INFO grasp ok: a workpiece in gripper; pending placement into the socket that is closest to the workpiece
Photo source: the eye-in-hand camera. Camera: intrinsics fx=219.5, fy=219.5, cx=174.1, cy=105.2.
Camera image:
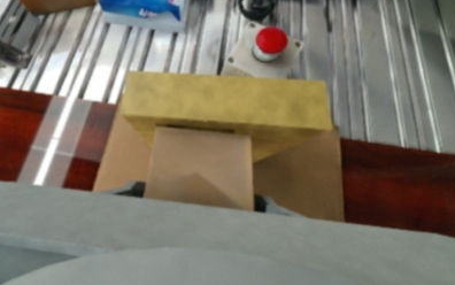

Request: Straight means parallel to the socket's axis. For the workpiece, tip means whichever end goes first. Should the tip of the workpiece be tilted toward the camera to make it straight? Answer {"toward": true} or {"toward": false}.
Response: {"toward": true}
